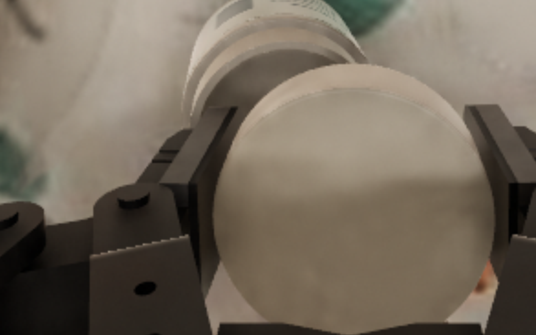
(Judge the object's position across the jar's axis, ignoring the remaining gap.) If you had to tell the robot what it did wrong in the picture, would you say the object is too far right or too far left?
I'd say it's too far right.

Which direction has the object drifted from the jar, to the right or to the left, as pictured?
It has drifted to the right.

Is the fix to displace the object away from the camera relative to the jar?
No

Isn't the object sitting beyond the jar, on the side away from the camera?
Yes

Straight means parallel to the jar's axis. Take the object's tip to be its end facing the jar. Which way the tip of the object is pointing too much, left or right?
It points too much to the right.

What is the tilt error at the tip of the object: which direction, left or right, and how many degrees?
Right, 10°

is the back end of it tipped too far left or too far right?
left
